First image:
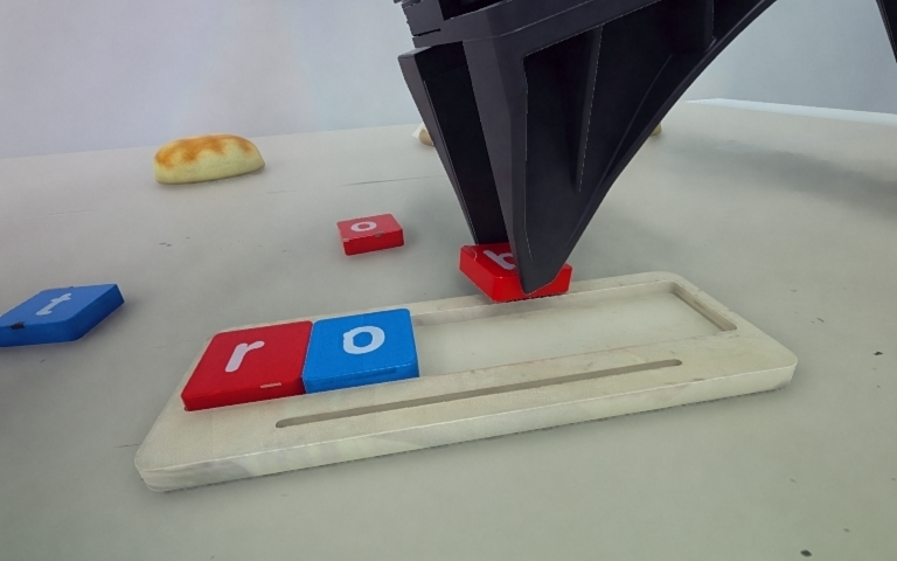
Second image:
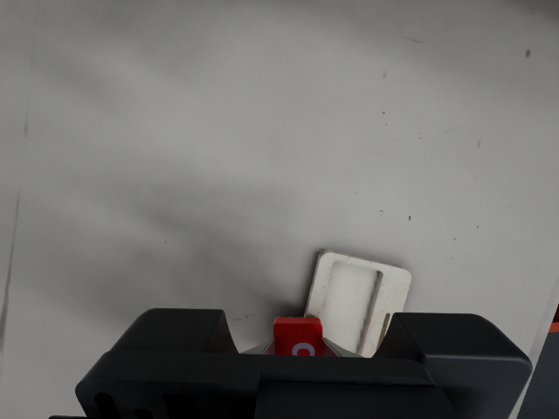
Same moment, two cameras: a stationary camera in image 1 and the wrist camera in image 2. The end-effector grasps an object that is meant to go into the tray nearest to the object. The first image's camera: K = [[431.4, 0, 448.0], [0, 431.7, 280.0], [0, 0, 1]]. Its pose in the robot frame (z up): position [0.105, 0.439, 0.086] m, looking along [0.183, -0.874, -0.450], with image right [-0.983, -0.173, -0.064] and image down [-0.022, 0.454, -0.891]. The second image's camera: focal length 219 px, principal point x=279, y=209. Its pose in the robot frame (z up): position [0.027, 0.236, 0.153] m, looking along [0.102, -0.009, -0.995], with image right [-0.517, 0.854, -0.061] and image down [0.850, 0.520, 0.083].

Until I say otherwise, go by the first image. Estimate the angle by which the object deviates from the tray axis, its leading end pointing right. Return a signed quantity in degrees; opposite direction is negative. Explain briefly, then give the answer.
Leading end at x=511, y=279
10 mm back along its center line: x=514, y=254
If it were straight, that would be at x=511, y=255
The difference has a component of 2.9 px right
At about 2.73 px/mm, that's 2.9 / 2.73 = 1.1 mm
Its back end leans asin(1.1 / 10) = 6° that way, so its leading end points left
=> -6

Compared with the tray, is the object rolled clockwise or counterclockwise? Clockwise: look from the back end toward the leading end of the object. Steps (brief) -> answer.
Across its leading end, its midline runs from x=474, y=284 to x=546, y=274
Matched to the tray, that would run from x=470, y=279 to x=551, y=278
So it's rolled about 14° counterclockwise
=> counterclockwise

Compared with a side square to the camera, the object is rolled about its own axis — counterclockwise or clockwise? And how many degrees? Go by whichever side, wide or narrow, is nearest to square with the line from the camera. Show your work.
Across its leading end, its midline runs from x=474, y=284 to x=546, y=274
Square to the camera, that would run from x=470, y=274 to x=554, y=284
So it's rolled about 33° counterclockwise
=> counterclockwise, 33°

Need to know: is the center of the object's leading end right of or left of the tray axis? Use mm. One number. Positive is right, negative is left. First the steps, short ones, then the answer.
Leading end at x=511, y=279, tray at x=557, y=322
Gap along the axis ≈ 3.4 mm
Pushed straight in, it lands at x=511, y=287
Its miss has a component of 46.8 px left
Scale that way ≈ 2.87 px/mm
Offset = 46.8 / 2.87 = 16.3 mm
=> -16.3

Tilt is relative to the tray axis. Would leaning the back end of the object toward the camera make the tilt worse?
No

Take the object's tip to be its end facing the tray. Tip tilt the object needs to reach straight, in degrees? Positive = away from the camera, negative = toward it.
+4°

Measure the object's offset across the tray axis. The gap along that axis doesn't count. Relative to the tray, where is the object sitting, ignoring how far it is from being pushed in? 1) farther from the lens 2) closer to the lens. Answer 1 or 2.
1

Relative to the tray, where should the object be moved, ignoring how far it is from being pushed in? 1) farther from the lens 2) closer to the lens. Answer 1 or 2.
2
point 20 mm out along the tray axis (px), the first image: x=561, y=267
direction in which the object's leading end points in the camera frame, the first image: [-0.05, 0.91, 0.41]
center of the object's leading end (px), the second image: x=297, y=340
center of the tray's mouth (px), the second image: x=339, y=337
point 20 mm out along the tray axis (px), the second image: x=346, y=359
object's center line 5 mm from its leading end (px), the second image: x=298, y=345
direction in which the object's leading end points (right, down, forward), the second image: [0.06, 0.04, 1.00]
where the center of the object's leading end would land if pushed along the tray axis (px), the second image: x=297, y=337
